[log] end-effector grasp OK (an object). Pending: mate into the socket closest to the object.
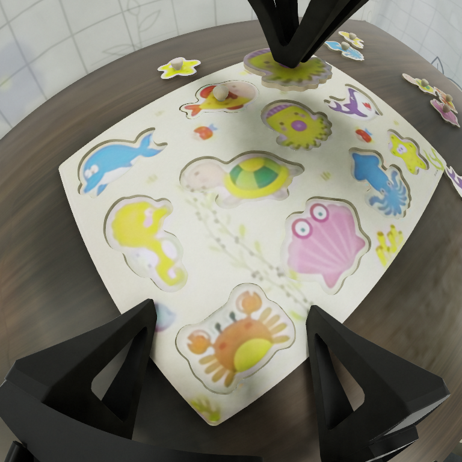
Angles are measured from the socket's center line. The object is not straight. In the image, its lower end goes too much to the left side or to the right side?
right
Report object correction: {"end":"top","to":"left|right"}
{"end":"top","to":"right"}
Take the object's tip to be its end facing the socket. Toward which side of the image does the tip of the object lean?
Right
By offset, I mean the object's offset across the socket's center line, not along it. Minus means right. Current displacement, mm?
15.9 mm
